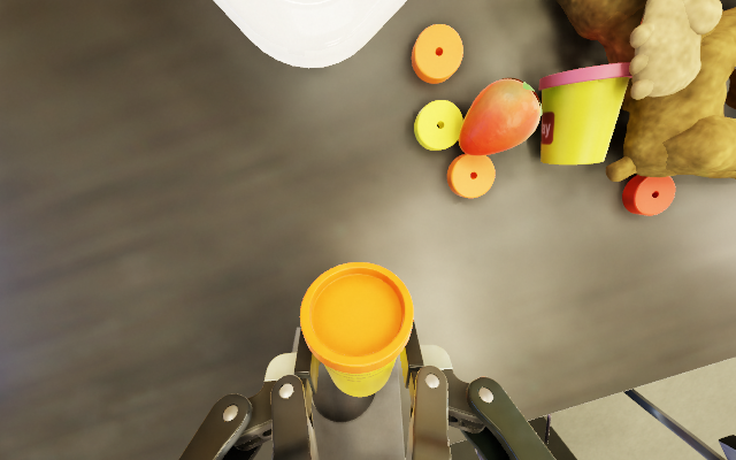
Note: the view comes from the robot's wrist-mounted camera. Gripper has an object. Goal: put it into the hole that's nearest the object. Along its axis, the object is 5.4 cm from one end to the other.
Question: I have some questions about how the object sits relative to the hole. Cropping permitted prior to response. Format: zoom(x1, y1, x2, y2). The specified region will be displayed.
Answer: zoom(250, 270, 440, 460)
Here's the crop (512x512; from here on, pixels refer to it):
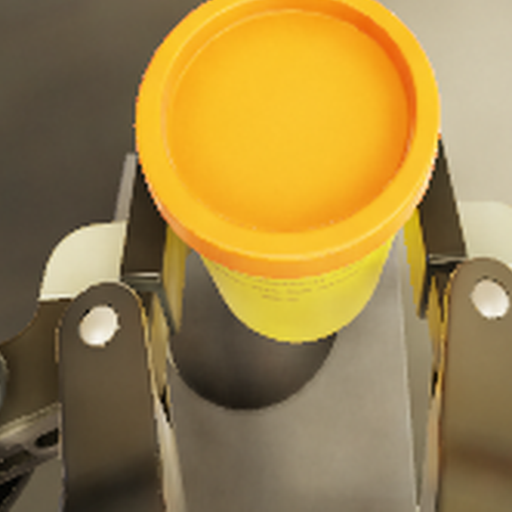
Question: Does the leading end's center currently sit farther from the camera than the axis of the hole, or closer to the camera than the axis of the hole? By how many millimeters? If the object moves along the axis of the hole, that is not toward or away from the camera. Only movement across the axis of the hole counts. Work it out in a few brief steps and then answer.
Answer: Leading end at [297, 240], hole at [251, 292]
Gap along the axis ≈ 18.8 mm
Pushed straight in, it lands at [298, 269]
Its miss has a component of 13.6 px farther from the camera
Scale that way ≈ 4.78 px/mm
Offset = 13.6 / 4.78 = 2.8 mm
Answer: Farther, 2.8 mm
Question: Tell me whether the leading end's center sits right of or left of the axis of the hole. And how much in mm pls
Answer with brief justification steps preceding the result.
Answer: Leading end at [297, 240], hole at [251, 292]
Gap along the axis ≈ 18.8 mm
Pushed straight in, it lands at [298, 269]
Its miss has a component of 50.2 px right
Scale that way ≈ 4.41 px/mm
Offset = 50.2 / 4.41 = 11.4 mm
Answer: Right, 11.4 mm
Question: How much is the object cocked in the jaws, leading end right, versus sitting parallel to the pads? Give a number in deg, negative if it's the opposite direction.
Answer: 0
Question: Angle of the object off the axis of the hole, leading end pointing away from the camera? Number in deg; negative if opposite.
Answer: -5
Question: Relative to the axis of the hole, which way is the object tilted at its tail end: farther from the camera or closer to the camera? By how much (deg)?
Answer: Farther, 5 degrees
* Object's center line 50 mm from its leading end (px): [289, 108]
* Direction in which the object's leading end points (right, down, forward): [0.01, 0.76, 0.65]
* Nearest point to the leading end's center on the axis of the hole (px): [245, 264]
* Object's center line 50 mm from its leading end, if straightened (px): [293, 131]
